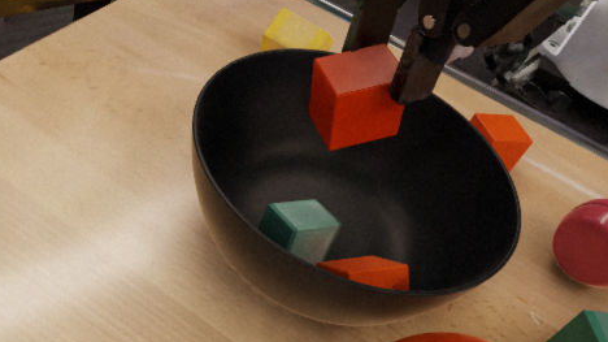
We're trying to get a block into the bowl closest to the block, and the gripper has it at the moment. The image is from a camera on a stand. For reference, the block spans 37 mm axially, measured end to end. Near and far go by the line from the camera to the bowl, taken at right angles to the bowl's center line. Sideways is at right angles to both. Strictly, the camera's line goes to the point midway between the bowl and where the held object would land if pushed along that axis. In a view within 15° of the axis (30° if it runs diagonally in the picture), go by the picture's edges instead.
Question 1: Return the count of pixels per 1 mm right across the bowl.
2.0
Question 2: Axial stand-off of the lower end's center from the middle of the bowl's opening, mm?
9 mm
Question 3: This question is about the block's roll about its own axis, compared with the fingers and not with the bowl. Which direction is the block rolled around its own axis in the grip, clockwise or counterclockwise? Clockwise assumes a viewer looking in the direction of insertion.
Clockwise
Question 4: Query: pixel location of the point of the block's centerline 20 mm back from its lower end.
(356, 94)
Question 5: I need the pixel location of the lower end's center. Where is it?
(351, 124)
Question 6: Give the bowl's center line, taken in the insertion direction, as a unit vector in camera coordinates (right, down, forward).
[-0.23, 0.68, 0.69]
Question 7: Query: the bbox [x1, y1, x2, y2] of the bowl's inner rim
[198, 51, 516, 290]
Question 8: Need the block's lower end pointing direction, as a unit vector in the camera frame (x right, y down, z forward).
[0.05, 0.64, 0.76]
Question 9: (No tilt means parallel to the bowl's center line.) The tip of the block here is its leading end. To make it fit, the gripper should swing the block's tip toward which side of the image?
Left
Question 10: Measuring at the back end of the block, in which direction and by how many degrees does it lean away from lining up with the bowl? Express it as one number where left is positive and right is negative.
+12°
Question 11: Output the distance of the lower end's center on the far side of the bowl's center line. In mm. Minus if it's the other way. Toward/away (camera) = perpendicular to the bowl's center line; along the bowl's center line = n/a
+4
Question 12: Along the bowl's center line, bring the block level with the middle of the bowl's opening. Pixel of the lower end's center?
(345, 137)
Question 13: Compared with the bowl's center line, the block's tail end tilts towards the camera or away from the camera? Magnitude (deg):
11° towards
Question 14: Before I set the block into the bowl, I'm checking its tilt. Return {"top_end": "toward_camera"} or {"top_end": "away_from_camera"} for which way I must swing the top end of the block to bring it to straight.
{"top_end": "away_from_camera"}
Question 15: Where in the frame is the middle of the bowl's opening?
(359, 150)
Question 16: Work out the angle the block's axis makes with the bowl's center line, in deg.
16
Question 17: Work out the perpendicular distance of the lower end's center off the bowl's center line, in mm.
10
